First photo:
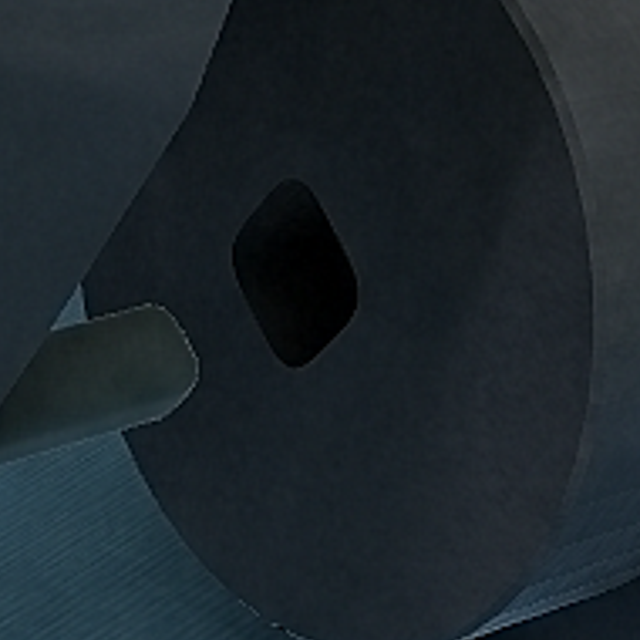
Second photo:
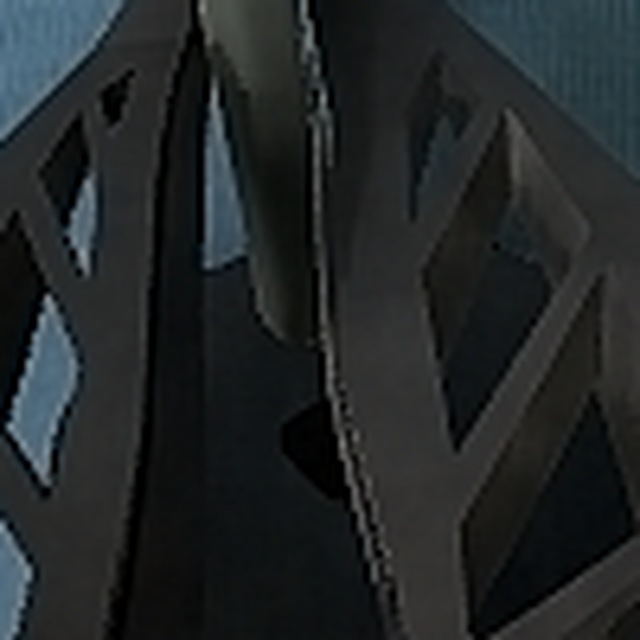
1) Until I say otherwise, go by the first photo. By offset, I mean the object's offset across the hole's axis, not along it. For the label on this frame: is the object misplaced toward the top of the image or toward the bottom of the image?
Bottom
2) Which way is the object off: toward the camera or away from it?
Toward the camera, 2 mm.
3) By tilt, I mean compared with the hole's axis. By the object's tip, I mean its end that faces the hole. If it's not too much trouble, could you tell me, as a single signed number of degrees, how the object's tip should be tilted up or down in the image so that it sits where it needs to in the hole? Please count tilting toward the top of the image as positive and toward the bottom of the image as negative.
-3°
